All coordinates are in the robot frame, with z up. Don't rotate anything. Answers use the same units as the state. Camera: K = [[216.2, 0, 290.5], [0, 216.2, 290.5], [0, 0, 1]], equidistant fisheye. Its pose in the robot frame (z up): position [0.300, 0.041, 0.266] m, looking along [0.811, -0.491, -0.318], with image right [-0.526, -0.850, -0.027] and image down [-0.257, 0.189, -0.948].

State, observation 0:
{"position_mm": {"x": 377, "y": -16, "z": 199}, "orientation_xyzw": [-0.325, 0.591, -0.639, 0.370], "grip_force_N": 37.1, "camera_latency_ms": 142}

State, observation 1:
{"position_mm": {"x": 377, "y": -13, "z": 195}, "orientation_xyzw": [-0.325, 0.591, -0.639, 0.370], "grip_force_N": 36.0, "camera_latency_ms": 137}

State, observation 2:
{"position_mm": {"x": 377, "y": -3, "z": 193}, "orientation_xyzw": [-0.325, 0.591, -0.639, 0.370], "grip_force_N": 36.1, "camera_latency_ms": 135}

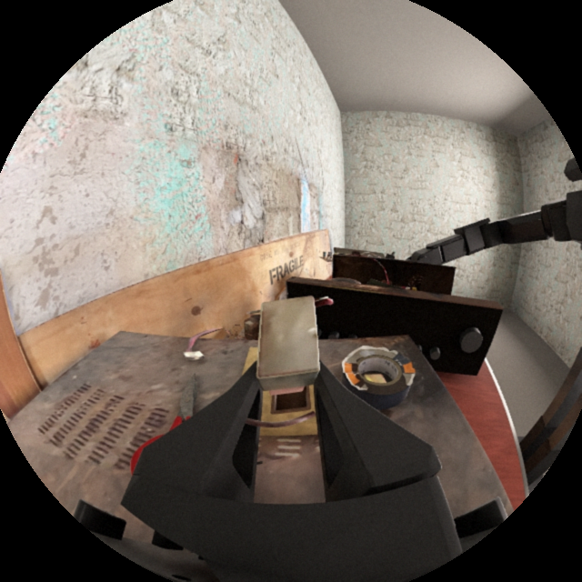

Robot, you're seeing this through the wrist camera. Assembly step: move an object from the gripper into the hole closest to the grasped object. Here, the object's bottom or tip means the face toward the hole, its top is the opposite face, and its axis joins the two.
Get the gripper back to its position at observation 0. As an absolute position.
{"x": 377, "y": -16, "z": 199}
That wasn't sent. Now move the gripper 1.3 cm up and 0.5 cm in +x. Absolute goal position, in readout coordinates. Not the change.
{"x": 382, "y": -3, "z": 206}
